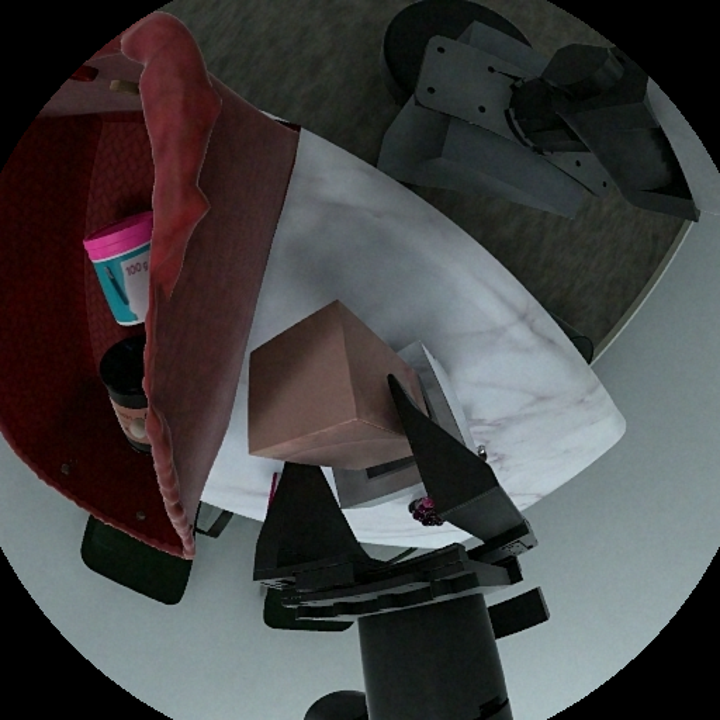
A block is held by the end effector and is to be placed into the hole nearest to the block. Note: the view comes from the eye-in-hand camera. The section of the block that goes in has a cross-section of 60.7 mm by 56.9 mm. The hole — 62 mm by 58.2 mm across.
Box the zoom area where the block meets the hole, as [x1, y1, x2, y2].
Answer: [250, 320, 490, 560]
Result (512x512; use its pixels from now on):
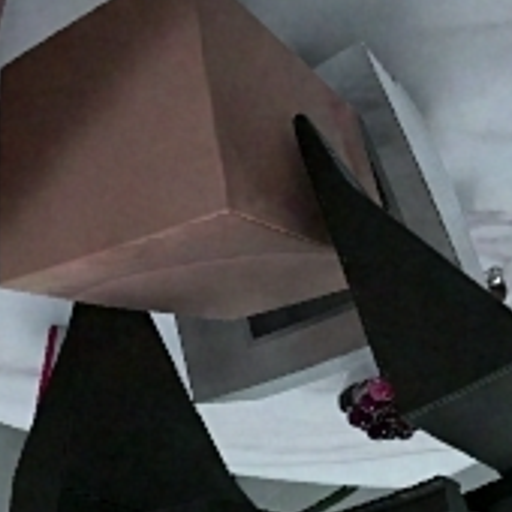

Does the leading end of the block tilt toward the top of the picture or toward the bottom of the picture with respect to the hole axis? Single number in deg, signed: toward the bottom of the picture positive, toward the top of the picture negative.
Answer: -1
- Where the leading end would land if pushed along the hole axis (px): [308, 224]

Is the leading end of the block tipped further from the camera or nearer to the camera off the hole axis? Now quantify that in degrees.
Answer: 1° further
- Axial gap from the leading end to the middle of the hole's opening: 12 mm

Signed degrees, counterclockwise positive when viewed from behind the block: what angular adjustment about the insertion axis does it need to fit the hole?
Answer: +6

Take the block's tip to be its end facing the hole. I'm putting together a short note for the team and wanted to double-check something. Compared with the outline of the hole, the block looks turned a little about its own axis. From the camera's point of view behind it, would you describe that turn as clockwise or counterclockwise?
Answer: Clockwise
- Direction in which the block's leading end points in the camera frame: [0.51, 0.37, 0.77]
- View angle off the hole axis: 28°
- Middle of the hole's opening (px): [306, 232]
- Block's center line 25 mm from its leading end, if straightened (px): [256, 199]
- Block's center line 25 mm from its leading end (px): [257, 201]
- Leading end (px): [293, 217]
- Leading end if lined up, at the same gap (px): [291, 225]
